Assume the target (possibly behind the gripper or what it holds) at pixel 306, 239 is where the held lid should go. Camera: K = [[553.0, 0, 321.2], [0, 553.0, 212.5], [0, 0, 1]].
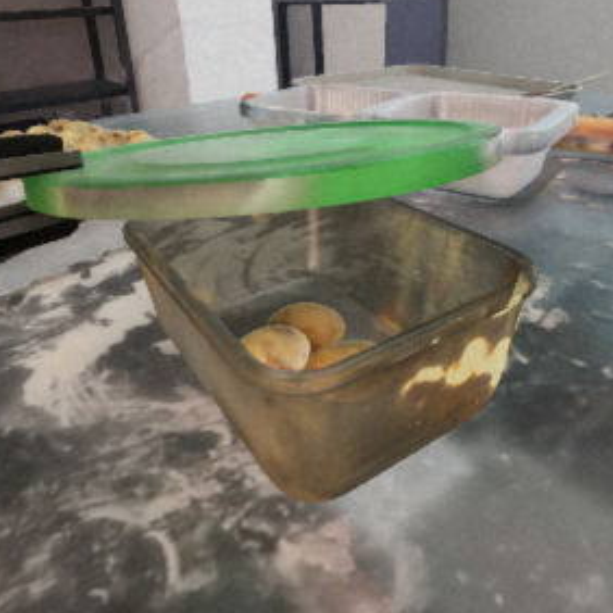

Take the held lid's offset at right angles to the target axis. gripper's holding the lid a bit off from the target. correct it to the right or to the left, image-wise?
to the right
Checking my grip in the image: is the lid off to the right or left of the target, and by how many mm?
Left, 13.1 mm
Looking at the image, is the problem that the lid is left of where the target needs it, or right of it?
It's left of it.
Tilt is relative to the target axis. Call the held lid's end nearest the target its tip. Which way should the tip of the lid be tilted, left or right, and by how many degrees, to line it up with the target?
Left, 1.6 degrees
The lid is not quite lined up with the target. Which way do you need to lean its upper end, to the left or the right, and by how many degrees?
To the right, 1.6°
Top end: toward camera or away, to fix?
toward
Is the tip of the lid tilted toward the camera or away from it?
toward
